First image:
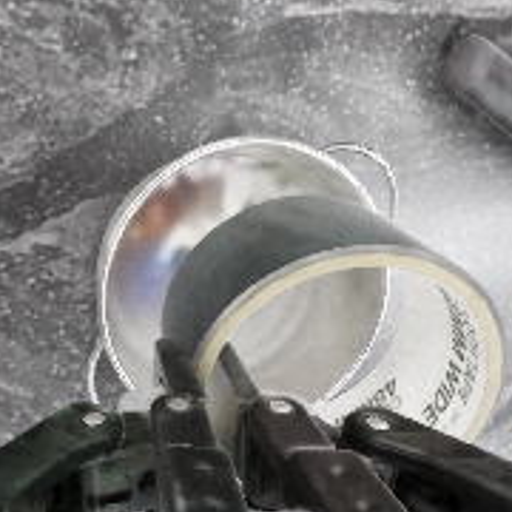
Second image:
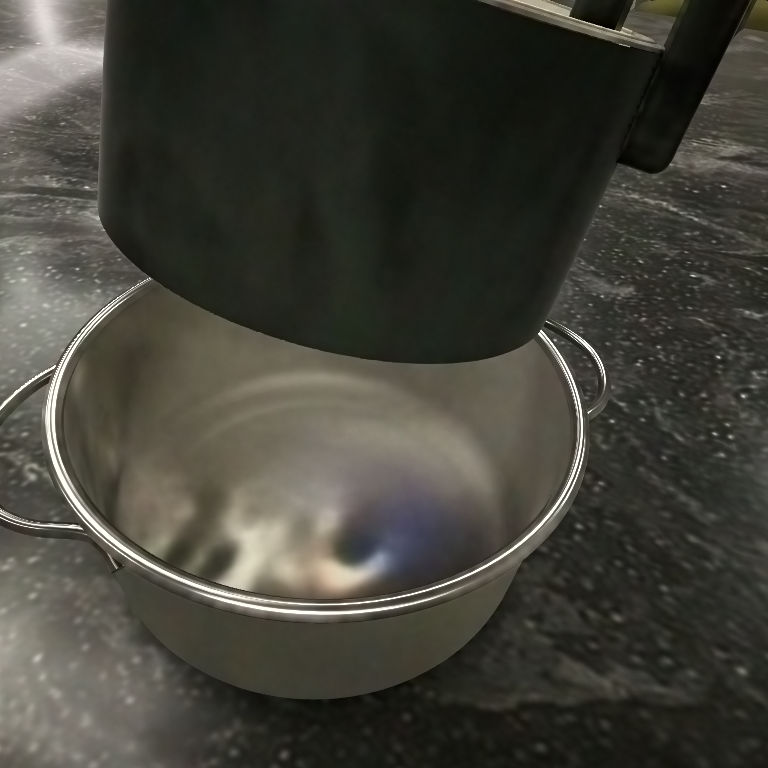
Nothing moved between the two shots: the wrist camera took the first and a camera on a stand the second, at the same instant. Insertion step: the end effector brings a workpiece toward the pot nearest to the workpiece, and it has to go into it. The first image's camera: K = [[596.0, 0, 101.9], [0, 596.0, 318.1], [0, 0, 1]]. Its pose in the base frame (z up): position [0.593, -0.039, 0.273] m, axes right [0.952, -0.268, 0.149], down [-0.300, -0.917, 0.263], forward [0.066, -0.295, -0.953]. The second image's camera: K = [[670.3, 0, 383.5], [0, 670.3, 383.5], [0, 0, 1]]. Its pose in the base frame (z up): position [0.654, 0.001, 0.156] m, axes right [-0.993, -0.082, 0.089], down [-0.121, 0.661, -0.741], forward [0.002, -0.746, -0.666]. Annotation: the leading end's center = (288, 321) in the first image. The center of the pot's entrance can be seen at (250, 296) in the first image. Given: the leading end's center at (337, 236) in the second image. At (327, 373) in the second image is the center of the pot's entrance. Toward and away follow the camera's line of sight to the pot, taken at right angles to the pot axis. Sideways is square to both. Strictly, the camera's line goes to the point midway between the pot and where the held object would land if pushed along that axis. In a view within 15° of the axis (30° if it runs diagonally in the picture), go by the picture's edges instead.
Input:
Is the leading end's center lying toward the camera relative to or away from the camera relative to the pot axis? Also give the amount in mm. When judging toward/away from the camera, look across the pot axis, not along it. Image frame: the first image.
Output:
Toward, 0.8 mm
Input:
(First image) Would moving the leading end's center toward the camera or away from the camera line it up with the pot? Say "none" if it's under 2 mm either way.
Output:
none
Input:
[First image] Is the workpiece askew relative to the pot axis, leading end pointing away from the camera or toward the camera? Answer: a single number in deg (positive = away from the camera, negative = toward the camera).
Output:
0.8
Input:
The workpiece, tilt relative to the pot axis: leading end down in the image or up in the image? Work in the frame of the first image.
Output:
Up
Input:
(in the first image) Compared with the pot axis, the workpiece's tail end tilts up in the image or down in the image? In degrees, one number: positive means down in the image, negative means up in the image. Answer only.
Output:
13.0
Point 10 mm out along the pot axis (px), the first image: (260, 302)
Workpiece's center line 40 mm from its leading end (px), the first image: (331, 384)
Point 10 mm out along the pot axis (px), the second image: (329, 339)
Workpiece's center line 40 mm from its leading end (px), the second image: (393, 16)
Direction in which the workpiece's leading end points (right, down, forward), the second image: [-0.27, 0.80, 0.54]
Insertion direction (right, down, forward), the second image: [-0.09, 0.74, 0.67]
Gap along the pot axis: 36.4 mm
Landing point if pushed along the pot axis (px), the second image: (330, 374)
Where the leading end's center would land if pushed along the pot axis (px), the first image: (248, 296)
